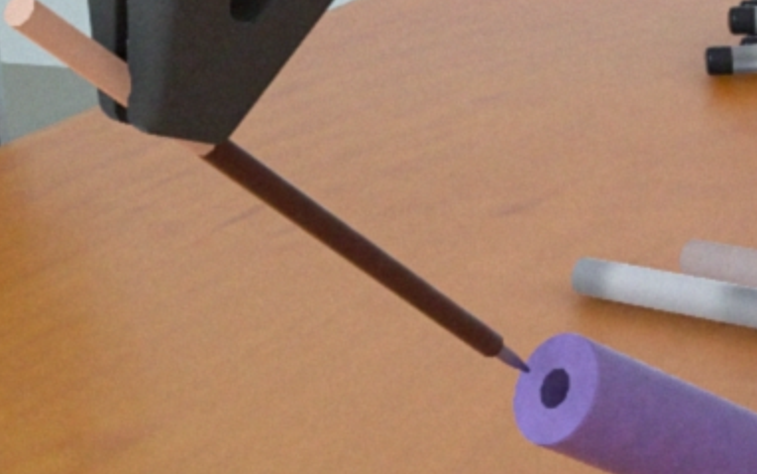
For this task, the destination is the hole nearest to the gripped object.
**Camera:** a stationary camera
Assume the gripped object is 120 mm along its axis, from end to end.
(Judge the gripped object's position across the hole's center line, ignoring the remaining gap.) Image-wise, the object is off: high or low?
High
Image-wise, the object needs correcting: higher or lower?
Lower
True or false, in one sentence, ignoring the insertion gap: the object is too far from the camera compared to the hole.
True, it is too far from the camera.
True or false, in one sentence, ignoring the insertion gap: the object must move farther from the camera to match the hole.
False, it must not move farther from the camera.
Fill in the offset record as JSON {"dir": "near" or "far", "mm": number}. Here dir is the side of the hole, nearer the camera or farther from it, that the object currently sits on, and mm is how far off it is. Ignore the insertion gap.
{"dir": "far", "mm": 2}
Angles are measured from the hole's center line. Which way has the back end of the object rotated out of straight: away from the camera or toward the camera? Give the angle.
Toward the camera, 16°
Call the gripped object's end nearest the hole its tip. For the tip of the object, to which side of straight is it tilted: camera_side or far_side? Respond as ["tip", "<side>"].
["tip", "far_side"]
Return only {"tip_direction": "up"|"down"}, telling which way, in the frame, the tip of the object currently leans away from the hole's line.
{"tip_direction": "down"}
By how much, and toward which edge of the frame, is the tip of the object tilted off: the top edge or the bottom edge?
7° toward the bottom edge
